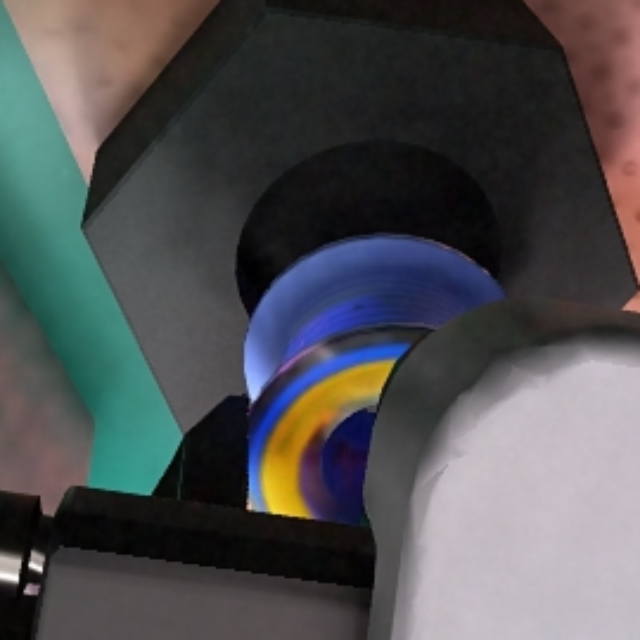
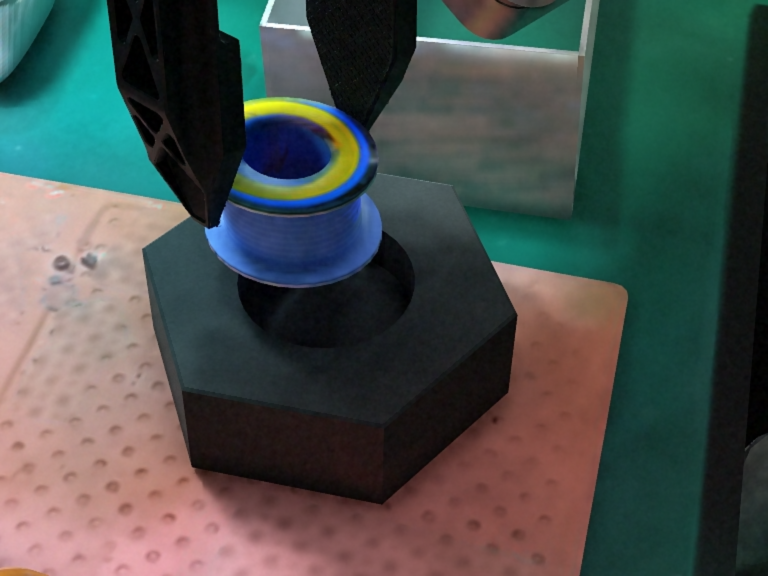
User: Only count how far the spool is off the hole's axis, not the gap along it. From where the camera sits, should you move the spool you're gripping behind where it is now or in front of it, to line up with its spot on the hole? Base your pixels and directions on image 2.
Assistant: In front
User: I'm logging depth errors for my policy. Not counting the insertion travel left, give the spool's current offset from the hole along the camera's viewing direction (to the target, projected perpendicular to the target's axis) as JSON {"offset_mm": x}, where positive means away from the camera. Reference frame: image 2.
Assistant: {"offset_mm": 5.0}
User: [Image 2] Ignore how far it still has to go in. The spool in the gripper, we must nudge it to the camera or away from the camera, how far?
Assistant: To the camera, 5.0 mm.
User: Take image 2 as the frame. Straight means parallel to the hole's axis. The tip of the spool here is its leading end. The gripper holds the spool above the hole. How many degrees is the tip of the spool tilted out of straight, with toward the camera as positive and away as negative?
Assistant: +5.1°
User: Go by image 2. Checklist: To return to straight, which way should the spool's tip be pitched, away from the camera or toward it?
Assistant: The tip should be pitched 5.1° away from the camera.
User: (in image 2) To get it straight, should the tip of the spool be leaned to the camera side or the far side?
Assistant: Lean it 5.1° to the far side.
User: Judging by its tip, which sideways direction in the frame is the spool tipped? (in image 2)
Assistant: Left
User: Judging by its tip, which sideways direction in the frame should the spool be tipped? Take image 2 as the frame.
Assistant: Right
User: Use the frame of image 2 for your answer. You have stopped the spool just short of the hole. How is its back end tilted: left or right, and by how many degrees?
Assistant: Right, 4.6°
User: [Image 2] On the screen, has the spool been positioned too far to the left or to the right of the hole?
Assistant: It has been positioned too far to the left.
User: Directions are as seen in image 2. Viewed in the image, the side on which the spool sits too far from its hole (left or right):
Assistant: Left
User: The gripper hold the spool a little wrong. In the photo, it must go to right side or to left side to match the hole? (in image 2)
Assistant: Right side
